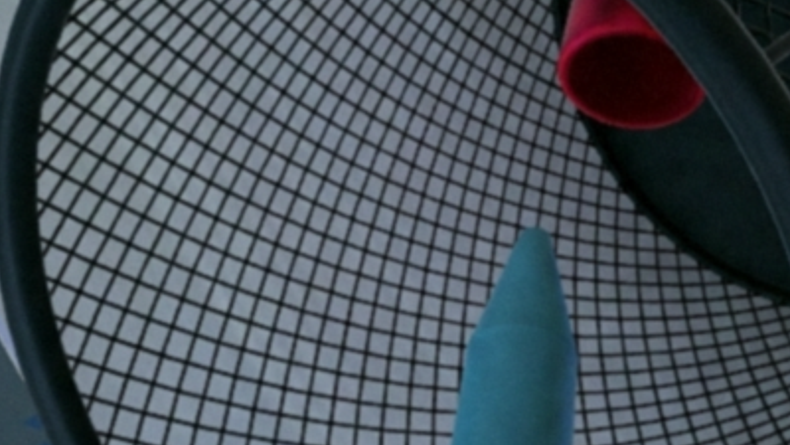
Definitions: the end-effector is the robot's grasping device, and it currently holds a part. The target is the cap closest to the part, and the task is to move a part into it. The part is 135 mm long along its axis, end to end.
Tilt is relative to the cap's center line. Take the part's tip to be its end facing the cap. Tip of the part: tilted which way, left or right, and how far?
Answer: 3.6° to the left
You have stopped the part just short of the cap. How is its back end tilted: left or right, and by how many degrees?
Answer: Right, 3.6°
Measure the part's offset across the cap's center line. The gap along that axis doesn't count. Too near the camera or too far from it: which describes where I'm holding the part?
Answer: Too far from it.
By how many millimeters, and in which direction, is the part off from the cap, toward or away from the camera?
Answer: 3.1 mm away from the camera
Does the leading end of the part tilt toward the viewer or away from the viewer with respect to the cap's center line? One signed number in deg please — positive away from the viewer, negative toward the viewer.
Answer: -1.3
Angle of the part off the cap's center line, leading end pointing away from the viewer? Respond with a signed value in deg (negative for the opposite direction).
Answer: -1.3
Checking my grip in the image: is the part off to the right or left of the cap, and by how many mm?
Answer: Left, 7.1 mm
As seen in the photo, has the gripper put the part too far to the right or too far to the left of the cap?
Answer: It has put it too far to the left.
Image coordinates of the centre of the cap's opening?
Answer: [631, 80]
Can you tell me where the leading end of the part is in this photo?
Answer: [535, 233]
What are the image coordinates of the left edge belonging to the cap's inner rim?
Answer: [567, 69]
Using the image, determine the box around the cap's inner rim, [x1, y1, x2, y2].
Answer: [568, 35, 695, 122]
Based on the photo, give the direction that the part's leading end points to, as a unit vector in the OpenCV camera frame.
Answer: [0.13, -0.79, 0.60]
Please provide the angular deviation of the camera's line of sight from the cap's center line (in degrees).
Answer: 47.0°
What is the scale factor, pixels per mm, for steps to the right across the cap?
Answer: 9.3
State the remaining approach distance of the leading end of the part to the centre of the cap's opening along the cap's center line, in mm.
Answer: 20.6 mm
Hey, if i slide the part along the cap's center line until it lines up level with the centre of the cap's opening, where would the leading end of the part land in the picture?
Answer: [563, 87]
